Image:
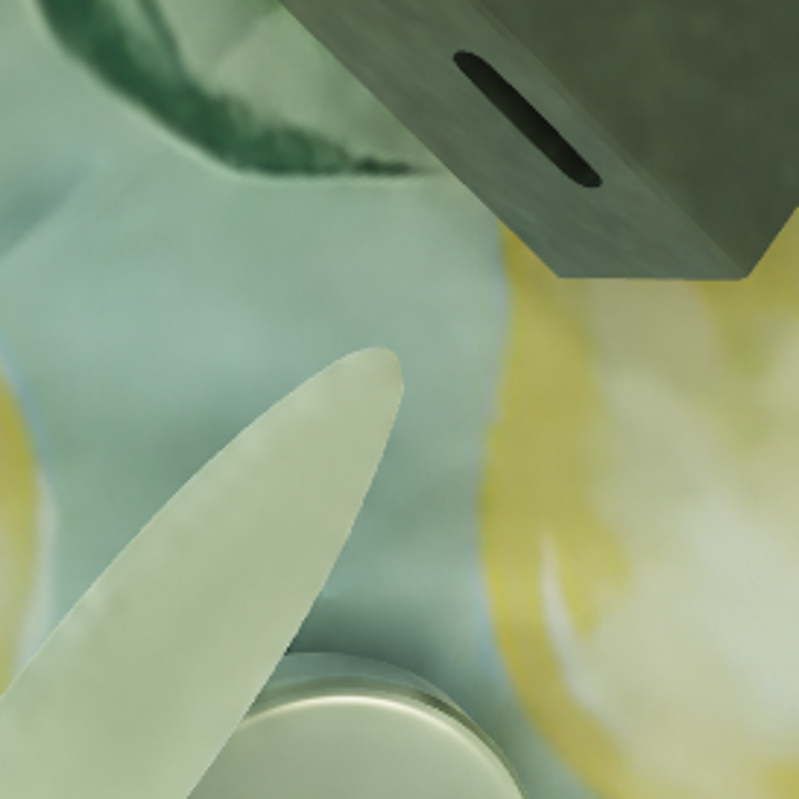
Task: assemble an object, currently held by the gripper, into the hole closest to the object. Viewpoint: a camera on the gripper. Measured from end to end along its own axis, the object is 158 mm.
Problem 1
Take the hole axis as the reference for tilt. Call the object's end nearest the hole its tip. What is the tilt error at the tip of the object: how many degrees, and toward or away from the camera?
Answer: 12.5° away from the camera
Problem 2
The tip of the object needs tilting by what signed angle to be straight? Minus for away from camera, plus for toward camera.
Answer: +12.5°
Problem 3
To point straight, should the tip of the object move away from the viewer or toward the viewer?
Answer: toward
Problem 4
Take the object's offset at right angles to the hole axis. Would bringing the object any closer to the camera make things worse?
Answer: No
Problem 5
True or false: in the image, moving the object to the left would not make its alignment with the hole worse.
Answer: True
